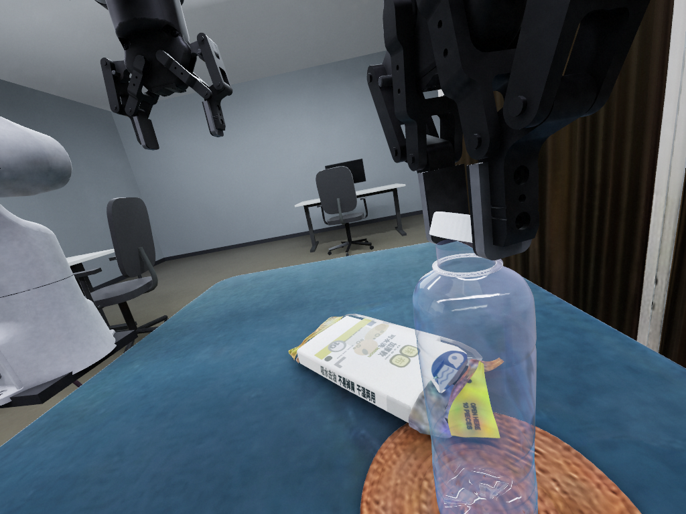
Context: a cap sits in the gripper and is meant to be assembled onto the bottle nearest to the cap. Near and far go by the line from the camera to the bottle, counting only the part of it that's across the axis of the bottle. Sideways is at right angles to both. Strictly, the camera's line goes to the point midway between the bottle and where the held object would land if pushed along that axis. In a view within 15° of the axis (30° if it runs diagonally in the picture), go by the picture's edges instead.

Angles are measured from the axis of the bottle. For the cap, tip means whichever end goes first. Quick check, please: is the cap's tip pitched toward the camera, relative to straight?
Yes
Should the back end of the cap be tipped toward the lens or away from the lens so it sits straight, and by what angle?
Toward the lens, 11°
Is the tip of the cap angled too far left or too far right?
Too far left
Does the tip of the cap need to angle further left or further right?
Further right
